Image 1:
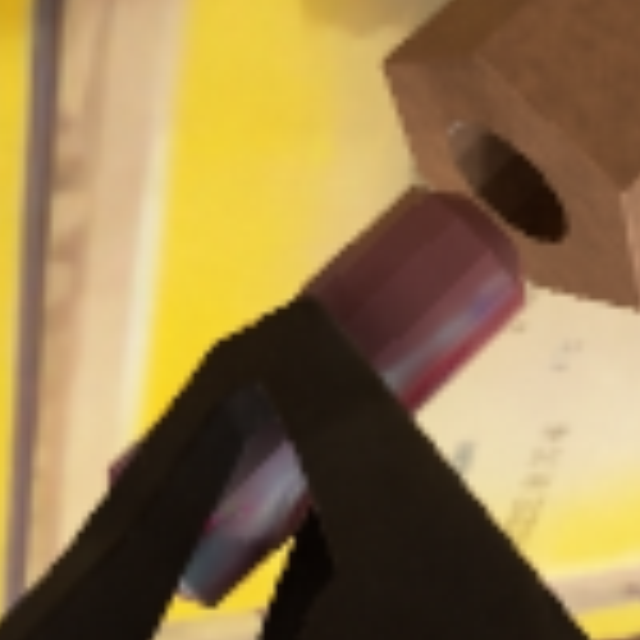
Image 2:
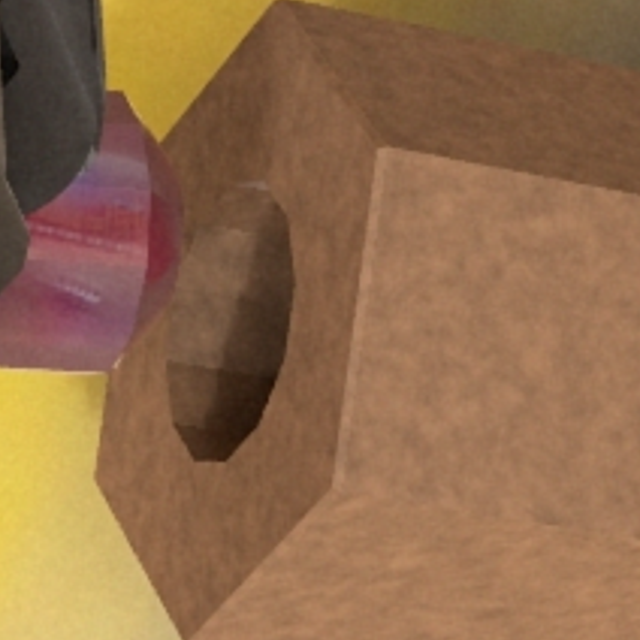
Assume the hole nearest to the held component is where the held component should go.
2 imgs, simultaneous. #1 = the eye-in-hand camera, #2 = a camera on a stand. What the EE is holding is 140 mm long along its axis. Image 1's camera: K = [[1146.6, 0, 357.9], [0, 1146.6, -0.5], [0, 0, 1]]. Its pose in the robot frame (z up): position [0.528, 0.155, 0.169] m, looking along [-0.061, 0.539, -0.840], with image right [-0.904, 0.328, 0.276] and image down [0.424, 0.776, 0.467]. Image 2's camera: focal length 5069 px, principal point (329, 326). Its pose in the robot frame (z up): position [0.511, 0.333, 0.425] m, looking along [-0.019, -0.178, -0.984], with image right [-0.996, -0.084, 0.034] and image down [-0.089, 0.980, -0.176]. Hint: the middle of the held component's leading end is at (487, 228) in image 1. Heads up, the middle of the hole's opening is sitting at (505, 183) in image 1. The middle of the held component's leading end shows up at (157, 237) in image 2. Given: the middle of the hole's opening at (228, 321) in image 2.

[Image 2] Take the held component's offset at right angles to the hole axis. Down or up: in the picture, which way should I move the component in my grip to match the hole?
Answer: down

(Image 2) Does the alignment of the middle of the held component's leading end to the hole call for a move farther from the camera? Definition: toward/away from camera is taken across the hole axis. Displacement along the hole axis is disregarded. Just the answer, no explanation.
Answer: Yes

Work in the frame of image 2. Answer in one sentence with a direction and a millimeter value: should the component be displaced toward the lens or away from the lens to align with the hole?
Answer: It should be displaced 6 mm away from the lens.

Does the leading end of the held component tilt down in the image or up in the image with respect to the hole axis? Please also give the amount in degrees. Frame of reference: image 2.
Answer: Up, 6 deg

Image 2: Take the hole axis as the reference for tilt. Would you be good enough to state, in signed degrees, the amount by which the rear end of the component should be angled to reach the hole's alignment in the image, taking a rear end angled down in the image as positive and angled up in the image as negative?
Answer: -6°

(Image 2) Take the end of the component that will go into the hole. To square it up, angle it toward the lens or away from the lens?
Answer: Away from the lens

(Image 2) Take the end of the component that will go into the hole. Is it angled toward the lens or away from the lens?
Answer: Toward the lens
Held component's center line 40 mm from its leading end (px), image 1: (248, 455)
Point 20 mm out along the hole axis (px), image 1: (406, 283)
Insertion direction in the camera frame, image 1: [0.70, -0.58, 0.41]
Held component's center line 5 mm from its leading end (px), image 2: (91, 232)
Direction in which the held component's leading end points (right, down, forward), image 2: [0.94, 0.06, 0.34]
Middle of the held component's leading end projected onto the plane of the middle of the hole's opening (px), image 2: (272, 257)
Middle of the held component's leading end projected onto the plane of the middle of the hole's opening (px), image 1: (534, 180)

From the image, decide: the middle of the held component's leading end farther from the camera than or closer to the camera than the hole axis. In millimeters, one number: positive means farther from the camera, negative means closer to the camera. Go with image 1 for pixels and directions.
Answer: -7

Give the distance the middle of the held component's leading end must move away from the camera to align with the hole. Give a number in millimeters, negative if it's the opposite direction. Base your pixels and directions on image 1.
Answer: 7
